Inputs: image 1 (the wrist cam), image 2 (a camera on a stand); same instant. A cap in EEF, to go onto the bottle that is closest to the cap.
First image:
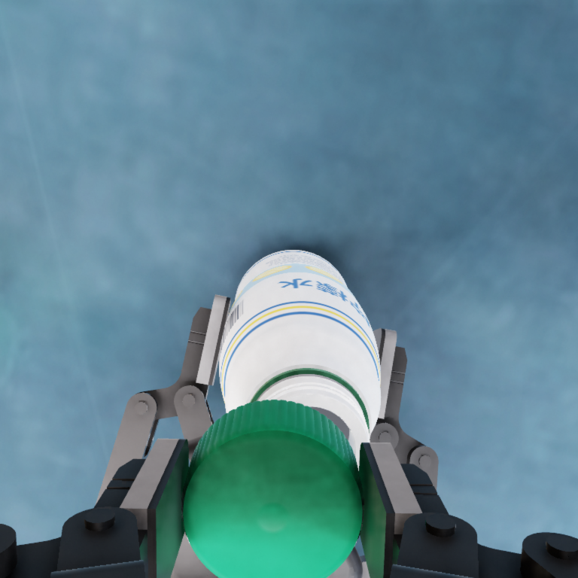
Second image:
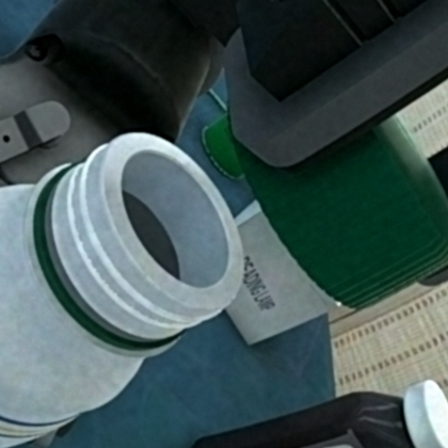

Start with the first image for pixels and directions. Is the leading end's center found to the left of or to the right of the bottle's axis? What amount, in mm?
10 mm left
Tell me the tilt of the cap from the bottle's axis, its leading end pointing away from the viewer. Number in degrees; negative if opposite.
0
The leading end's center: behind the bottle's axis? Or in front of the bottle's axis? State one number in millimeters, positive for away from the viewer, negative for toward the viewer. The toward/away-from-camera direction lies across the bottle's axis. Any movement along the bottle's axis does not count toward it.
-2
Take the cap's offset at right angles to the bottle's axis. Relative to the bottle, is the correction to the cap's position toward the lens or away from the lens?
Away from the lens
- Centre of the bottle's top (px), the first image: [308, 450]
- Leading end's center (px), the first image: [273, 478]
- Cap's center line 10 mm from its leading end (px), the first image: [273, 499]
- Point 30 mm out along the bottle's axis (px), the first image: [315, 507]
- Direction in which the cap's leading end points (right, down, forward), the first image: [-0.01, -0.19, 0.98]
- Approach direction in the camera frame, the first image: [-0.02, -0.19, 0.98]
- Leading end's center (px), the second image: [310, 191]
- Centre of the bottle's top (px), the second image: [181, 216]
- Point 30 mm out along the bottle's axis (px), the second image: [329, 117]
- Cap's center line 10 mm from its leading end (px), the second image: [362, 158]
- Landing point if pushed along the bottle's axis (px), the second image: [220, 245]
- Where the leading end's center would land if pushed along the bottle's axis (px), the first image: [274, 444]
